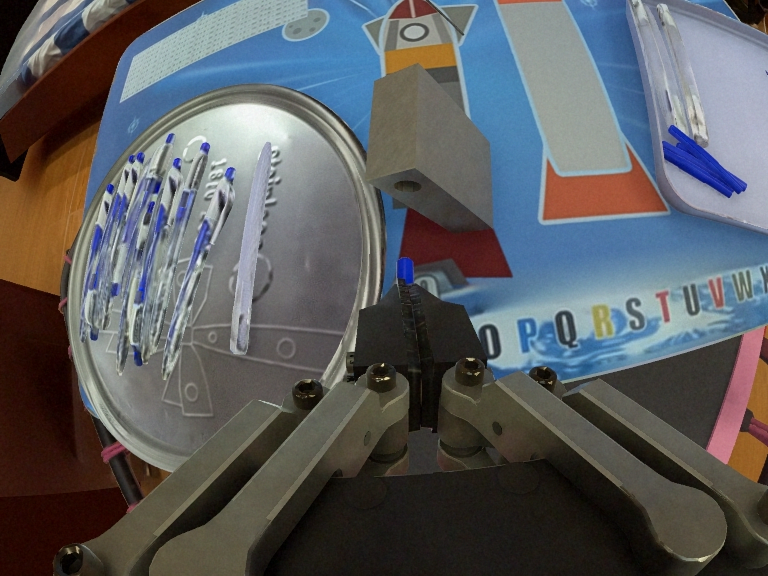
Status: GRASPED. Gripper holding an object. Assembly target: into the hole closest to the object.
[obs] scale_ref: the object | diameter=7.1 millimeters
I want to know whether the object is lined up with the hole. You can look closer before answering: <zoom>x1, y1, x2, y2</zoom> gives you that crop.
<zoom>320, 140, 490, 310</zoom>
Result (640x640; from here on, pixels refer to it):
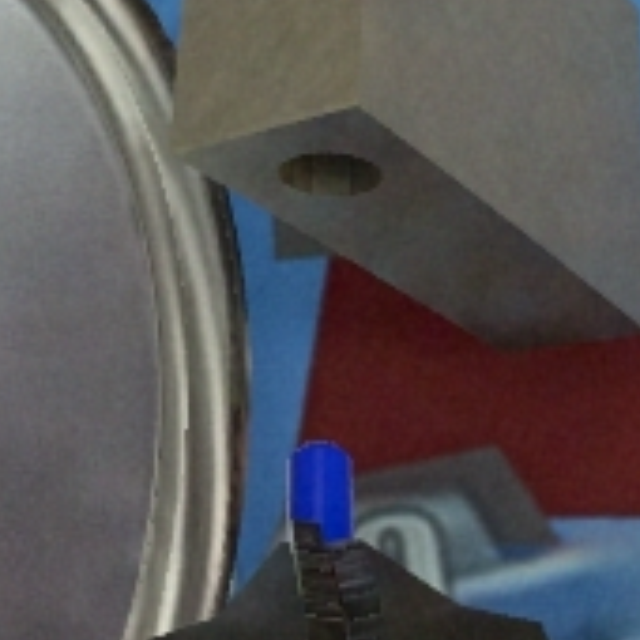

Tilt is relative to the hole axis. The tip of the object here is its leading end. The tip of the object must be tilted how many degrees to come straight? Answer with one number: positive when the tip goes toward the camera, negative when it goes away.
+10°

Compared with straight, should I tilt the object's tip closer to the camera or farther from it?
Closer to the camera.

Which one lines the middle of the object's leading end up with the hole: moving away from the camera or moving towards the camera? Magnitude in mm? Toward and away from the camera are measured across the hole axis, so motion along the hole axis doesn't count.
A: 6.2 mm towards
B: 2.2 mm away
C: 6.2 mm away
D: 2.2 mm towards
D

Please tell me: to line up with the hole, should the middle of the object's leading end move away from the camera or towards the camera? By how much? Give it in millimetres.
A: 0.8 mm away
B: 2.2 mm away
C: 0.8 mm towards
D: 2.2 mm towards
D
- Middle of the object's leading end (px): (319, 448)
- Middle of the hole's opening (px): (330, 175)
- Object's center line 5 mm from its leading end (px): (319, 497)
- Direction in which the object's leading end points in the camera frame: [0.01, -0.94, 0.33]
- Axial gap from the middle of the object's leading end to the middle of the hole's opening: 27.7 mm
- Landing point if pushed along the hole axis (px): (331, 184)
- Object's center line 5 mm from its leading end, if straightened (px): (316, 500)
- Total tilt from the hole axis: 10°
